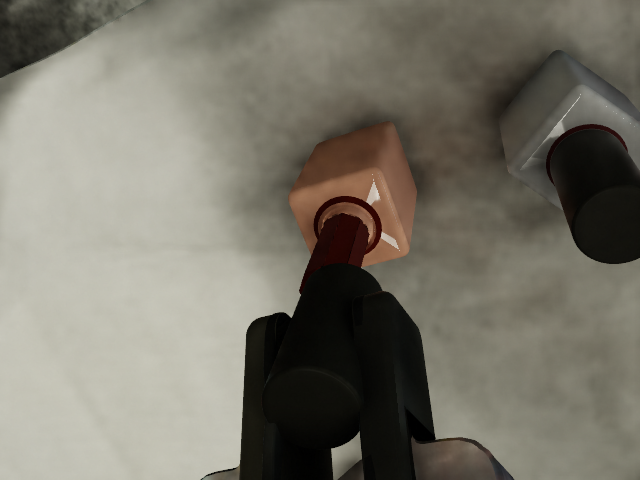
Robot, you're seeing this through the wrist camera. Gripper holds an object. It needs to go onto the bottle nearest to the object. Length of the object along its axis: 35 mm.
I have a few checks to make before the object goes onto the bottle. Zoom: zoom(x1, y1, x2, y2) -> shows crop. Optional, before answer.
zoom(180, 140, 520, 480)
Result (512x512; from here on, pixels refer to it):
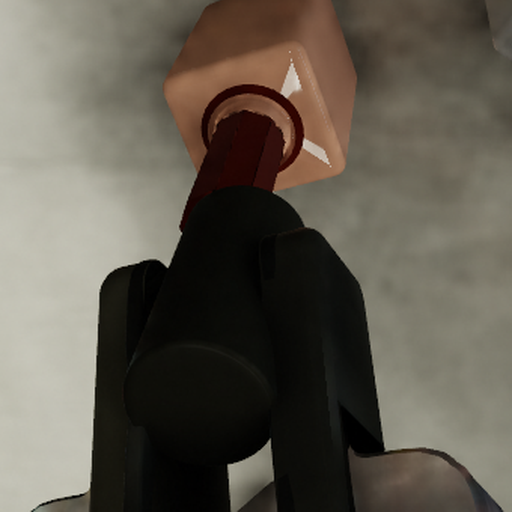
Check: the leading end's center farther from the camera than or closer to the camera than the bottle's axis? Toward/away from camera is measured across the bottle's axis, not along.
closer
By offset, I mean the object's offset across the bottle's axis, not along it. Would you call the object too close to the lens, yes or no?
Yes
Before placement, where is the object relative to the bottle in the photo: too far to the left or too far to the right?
It's too far to the right.
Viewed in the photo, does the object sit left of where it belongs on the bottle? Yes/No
No
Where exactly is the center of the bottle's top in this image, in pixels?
[221, 226]
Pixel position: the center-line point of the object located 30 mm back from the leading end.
[206, 379]
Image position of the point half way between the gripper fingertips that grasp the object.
[234, 281]
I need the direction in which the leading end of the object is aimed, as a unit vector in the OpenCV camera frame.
[0.18, -0.44, 0.88]
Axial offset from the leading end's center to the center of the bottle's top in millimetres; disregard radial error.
10.5 mm
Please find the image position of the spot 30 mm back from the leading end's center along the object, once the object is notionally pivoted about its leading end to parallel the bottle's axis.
[206, 383]
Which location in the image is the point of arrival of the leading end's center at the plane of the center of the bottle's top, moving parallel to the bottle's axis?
[256, 201]
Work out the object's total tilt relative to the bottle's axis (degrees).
1°
